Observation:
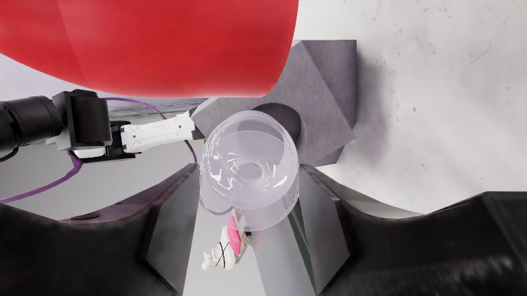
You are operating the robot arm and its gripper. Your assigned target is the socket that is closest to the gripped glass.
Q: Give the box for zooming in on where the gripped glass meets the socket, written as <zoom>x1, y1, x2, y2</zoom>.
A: <zoom>160, 40, 390, 270</zoom>
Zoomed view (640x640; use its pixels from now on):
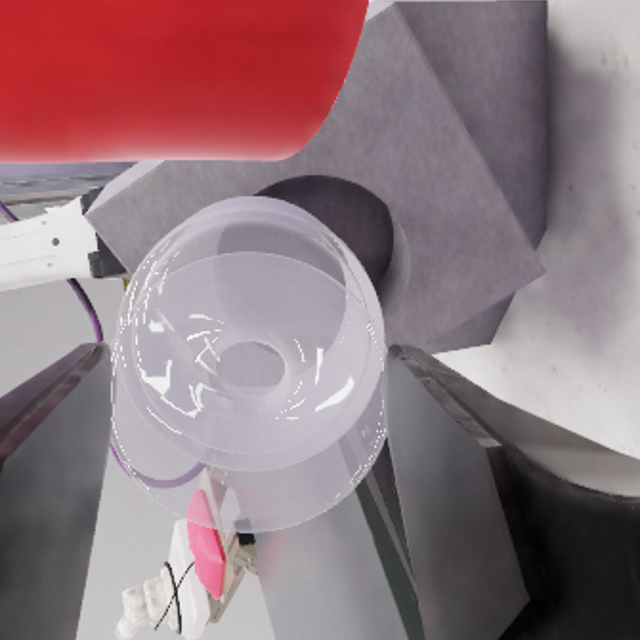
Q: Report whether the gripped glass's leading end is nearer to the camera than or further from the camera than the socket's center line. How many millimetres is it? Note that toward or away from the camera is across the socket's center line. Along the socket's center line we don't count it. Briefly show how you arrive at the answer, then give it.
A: Leading end at x=253, y=297, socket at x=312, y=272
Gap along the axis ≈ 27.0 mm
Pushed straight in, it lands at x=252, y=270
Its miss has a component of 10.2 px nearer to the camera
Scale that way ≈ 2.51 px/mm
Offset = 10.2 / 2.51 = 4.1 mm
=> 4.1 mm nearer
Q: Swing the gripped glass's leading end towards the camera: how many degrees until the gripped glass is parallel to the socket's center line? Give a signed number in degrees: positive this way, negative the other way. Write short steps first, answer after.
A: If it were straight, the gripped glass would be seen about 22° from end-on
It's seen about 10° from end-on
Its back end leans 22 - 10 = 12° nearer to the camera, so its leading end points further from the camera
=> 12
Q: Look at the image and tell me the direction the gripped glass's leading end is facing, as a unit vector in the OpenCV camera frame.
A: [-0.04, -0.18, 0.98]
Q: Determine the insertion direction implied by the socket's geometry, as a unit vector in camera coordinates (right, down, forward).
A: [-0.05, -0.37, 0.93]
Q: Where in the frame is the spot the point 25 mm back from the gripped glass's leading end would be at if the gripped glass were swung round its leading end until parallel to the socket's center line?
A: x=254, y=326
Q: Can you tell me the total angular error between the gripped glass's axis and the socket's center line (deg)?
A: 12
